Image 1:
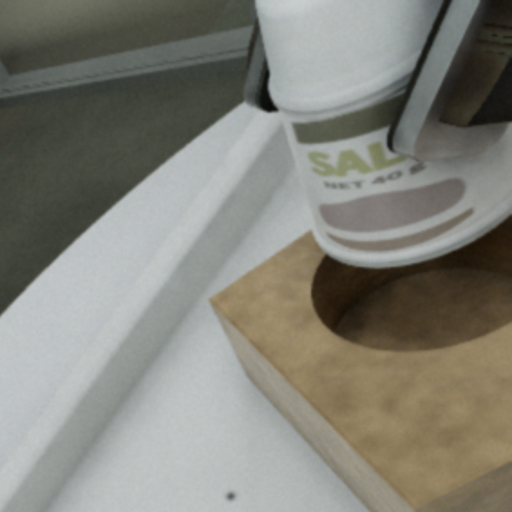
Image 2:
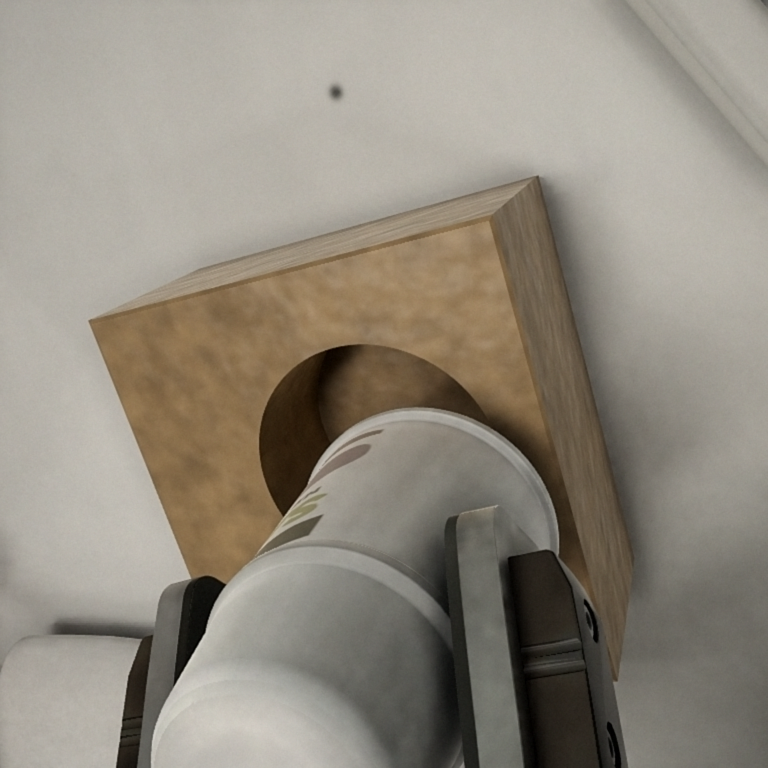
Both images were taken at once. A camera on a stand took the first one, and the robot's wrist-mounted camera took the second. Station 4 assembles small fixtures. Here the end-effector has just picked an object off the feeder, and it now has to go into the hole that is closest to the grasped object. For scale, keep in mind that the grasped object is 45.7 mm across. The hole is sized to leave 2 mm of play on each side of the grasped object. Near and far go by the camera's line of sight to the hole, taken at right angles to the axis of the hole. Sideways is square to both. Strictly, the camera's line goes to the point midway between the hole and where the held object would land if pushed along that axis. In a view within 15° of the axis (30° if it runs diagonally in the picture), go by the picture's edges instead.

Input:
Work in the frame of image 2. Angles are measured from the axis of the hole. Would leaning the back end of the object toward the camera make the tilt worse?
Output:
Yes

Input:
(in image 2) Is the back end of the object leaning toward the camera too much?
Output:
Yes

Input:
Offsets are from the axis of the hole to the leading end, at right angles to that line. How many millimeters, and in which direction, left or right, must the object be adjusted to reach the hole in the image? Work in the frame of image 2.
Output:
14.2 mm, left
